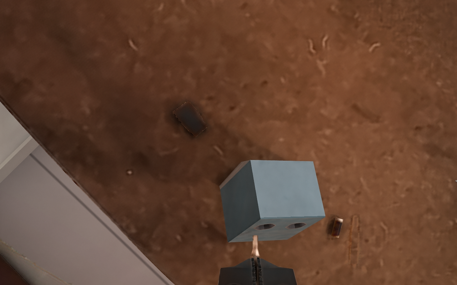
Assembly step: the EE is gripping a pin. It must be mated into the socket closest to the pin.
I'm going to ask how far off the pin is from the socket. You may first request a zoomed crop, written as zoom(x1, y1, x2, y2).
zoom(220, 185, 320, 285)
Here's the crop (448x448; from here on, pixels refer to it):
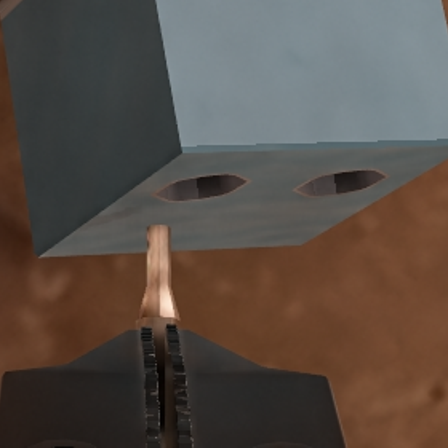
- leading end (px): (158, 227)
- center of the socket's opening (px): (201, 188)
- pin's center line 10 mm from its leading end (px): (158, 326)
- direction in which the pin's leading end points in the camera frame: [0.02, -0.91, 0.41]
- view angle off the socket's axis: 76 degrees
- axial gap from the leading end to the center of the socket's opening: 2.7 mm
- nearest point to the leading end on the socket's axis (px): (205, 213)
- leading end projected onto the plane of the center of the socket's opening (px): (154, 201)
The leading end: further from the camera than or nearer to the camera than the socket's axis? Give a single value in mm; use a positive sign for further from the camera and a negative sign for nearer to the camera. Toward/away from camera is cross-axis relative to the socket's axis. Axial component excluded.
2.5
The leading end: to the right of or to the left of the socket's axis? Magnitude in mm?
left, 4.9 mm
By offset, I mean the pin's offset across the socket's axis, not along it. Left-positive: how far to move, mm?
-4.9 mm
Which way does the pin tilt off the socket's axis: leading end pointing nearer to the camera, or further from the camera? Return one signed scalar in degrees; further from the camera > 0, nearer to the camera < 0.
1
